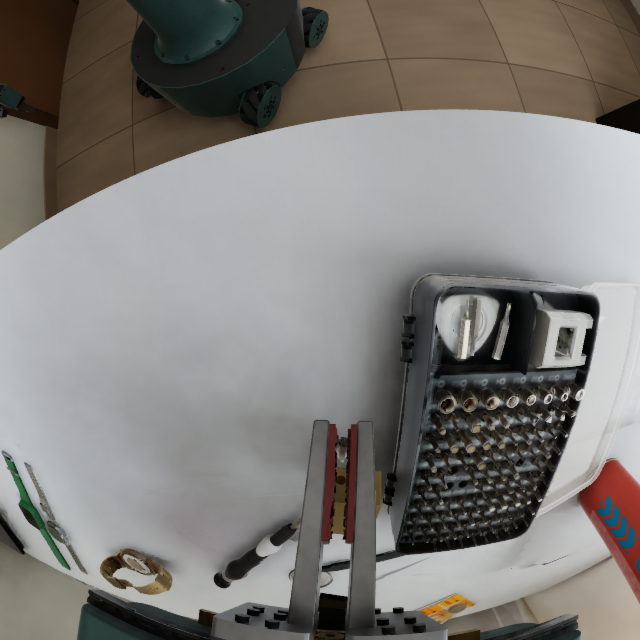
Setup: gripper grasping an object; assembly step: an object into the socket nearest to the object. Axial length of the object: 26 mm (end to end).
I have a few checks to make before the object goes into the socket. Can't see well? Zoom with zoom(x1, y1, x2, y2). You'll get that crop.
zoom(260, 370, 390, 500)
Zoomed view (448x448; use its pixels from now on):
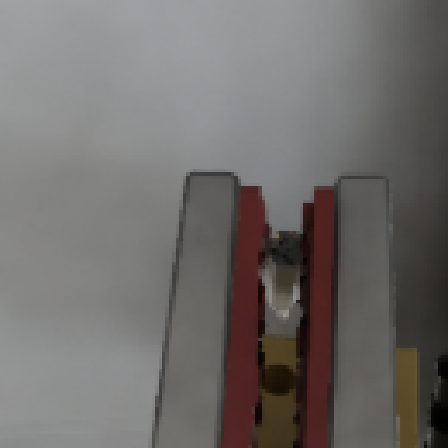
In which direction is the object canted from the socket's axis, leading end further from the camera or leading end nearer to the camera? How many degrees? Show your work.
If it were straight, the object would be seen about 37° from end-on
It's seen about 16° from end-on
Its back end leans 37 - 16 = 21° nearer to the camera, so its leading end points further from the camera
Final answer: further, 21°
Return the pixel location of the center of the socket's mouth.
[278, 379]
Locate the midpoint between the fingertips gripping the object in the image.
[287, 215]
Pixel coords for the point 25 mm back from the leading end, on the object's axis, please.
[286, 250]
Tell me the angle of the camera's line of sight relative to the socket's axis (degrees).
33°
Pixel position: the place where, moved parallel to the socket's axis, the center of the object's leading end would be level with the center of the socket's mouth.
[272, 377]
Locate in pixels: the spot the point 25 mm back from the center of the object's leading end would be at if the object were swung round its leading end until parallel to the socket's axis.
[293, 182]
